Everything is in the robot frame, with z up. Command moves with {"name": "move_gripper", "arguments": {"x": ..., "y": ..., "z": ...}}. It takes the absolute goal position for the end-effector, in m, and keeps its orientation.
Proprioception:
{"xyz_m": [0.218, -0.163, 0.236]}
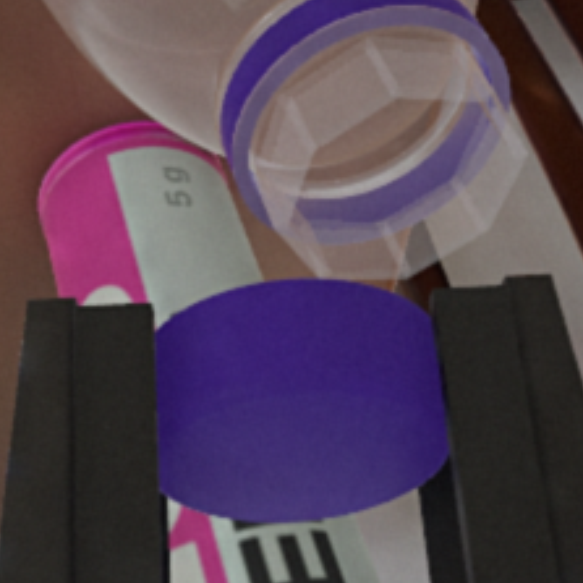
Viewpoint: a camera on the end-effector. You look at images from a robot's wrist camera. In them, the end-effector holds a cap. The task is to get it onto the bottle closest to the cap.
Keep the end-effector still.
{"name": "move_gripper", "arguments": {"x": 0.218, "y": -0.163, "z": 0.236}}

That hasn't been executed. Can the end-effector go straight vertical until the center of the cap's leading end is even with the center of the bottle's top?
{"name": "move_gripper", "arguments": {"x": 0.218, "y": -0.163, "z": 0.230}}
